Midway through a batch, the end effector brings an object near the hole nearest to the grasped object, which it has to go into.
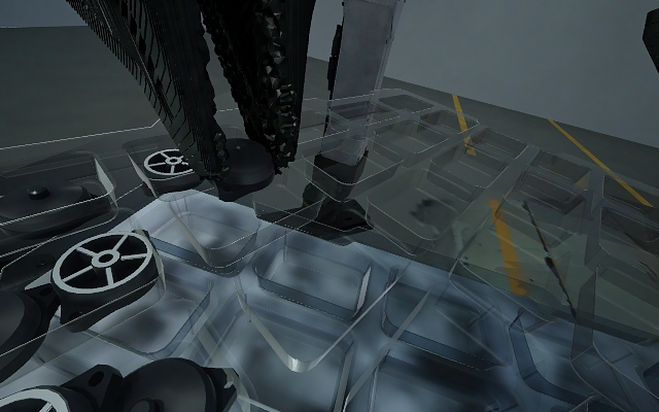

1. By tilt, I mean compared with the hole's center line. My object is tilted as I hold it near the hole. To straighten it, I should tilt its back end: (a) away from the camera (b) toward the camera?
a

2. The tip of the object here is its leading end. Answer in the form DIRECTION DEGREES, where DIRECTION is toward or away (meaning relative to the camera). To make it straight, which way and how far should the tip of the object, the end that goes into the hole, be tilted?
toward 4

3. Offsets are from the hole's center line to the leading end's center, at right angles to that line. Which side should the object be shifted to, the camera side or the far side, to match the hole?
The camera side, 2.2 mm.

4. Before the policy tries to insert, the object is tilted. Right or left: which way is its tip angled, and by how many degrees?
Left, 2 degrees

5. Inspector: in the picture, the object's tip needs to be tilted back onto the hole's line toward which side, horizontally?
Right

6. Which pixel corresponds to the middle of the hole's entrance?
(254, 194)

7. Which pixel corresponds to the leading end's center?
(240, 171)

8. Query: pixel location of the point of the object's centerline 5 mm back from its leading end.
(241, 156)

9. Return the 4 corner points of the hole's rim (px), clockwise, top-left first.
(160, 194), (282, 157), (332, 193), (207, 253)

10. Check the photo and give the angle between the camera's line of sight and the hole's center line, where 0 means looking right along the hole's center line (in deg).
53

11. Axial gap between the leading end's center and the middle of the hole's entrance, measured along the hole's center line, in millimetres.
6.6 mm

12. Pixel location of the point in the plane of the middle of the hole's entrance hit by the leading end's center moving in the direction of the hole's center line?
(241, 189)
